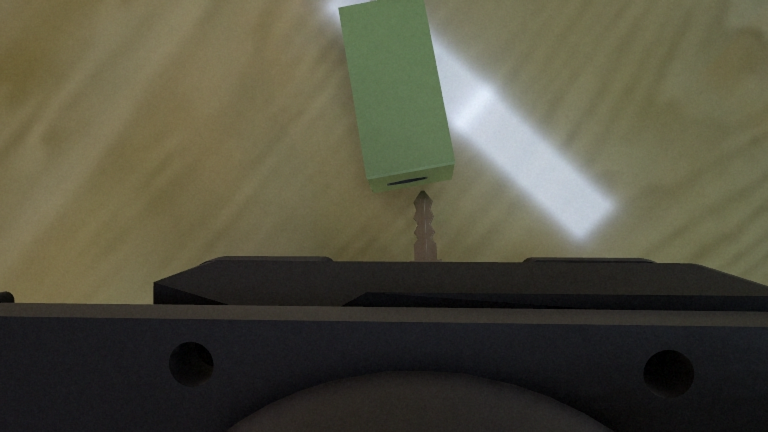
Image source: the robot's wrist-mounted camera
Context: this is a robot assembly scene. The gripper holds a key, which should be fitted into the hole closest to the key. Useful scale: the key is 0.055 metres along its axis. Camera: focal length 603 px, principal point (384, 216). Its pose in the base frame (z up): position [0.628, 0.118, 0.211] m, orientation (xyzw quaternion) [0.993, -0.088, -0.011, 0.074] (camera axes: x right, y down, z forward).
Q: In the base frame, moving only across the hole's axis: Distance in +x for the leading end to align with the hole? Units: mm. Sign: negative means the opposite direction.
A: -3

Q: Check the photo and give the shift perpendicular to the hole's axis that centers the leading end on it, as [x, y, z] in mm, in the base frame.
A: [-3.4, 0.8, 2.5]

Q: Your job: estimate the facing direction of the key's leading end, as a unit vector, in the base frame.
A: [0.13, 0.90, -0.42]

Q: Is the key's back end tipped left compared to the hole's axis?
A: yes

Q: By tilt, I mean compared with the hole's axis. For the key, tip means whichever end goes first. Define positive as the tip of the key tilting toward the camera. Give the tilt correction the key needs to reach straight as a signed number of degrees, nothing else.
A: 7

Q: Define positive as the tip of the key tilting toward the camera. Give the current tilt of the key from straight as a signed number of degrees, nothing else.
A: -7

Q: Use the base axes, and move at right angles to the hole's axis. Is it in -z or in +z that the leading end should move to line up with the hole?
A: +z

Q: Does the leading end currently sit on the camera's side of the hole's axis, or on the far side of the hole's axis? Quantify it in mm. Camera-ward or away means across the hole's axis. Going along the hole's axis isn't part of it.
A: far side, 3 mm
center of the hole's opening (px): (407, 181)
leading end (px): (422, 191)
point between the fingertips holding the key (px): (430, 355)
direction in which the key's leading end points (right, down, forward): [-0.03, -0.96, 0.28]
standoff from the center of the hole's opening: 3 mm
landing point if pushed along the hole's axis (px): (420, 181)
